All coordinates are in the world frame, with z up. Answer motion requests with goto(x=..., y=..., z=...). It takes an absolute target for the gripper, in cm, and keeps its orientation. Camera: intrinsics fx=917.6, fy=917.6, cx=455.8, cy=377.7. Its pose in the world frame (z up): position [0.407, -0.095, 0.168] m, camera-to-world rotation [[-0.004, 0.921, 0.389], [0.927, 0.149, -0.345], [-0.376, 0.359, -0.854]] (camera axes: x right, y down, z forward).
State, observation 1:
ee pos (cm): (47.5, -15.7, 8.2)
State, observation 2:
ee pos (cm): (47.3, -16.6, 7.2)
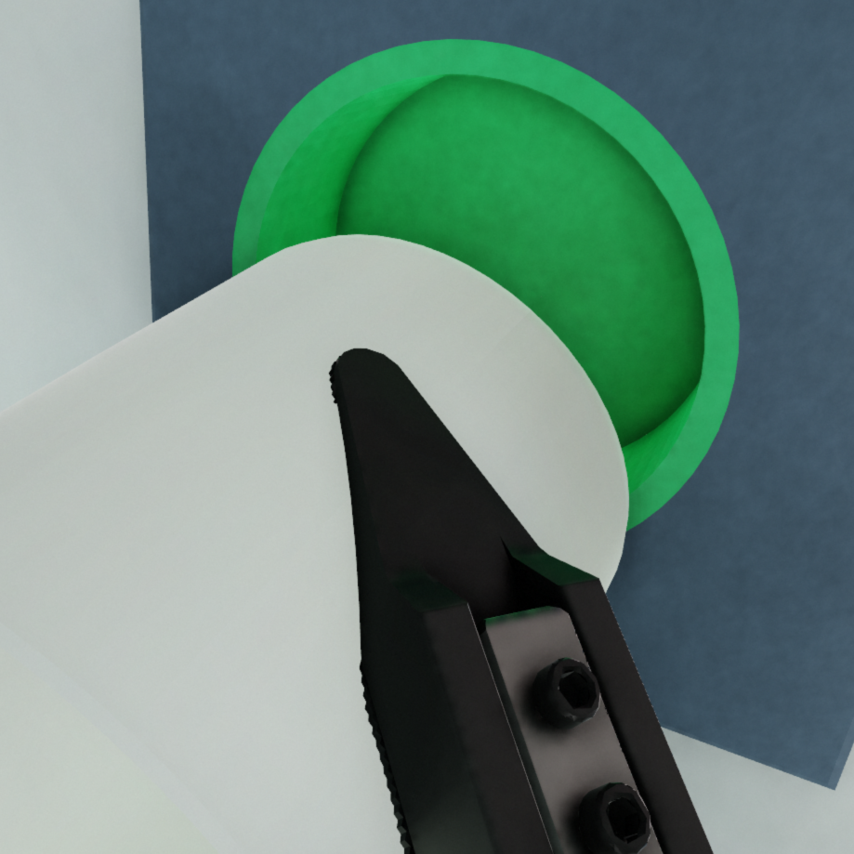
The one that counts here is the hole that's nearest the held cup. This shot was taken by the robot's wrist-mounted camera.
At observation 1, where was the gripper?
(47.5, -15.7, 8.2)
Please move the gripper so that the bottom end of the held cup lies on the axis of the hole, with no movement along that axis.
goto(x=45.5, y=-16.2, z=7.2)
